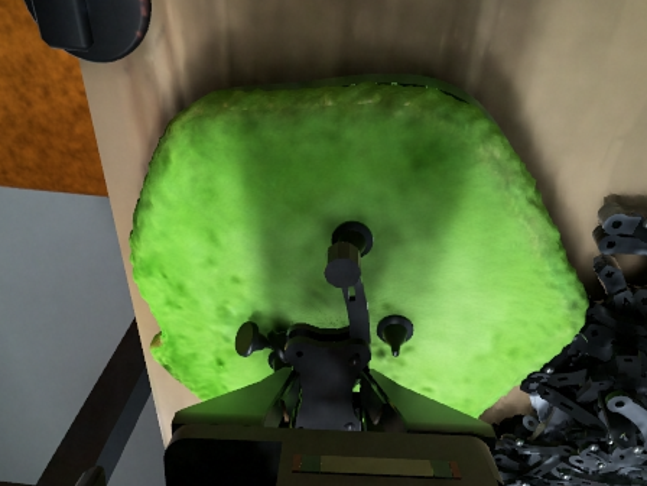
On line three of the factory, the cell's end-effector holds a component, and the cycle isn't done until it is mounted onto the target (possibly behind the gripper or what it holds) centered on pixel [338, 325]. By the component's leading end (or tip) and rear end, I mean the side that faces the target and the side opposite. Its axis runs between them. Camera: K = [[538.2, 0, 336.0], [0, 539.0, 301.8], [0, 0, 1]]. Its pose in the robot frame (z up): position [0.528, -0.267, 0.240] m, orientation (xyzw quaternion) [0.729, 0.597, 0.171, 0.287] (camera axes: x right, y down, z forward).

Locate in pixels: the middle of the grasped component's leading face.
x=327, y=374
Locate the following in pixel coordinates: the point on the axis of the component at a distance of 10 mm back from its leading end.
x=326, y=395
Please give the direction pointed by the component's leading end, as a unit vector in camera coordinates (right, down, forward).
[0.01, -0.62, 0.79]
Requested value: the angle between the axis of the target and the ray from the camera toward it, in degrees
41.4°
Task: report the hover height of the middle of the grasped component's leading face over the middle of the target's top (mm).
36.9 mm
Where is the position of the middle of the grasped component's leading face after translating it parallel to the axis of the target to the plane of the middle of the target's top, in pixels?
x=336, y=310
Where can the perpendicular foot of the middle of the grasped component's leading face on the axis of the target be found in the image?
x=329, y=389
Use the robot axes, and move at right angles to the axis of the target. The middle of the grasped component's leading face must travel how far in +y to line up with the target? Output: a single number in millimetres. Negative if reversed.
-1.1
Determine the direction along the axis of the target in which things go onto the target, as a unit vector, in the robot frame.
[0.00, 0.00, -1.00]
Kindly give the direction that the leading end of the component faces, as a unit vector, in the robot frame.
[-0.01, -0.08, -1.00]
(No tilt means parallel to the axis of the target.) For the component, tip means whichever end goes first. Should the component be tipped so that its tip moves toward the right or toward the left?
Its tip should move toward the right.
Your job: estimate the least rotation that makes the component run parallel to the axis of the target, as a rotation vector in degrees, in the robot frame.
[4, -1, 0]
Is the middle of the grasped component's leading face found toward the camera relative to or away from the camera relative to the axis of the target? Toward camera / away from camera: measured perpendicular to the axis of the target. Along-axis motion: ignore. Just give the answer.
Toward
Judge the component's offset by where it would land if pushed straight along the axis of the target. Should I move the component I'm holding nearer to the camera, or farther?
I should move it farther.
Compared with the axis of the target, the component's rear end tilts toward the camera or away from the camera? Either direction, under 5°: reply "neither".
neither
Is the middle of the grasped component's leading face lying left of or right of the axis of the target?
Left
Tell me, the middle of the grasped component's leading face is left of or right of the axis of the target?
Left
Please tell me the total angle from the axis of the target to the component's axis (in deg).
4.5°
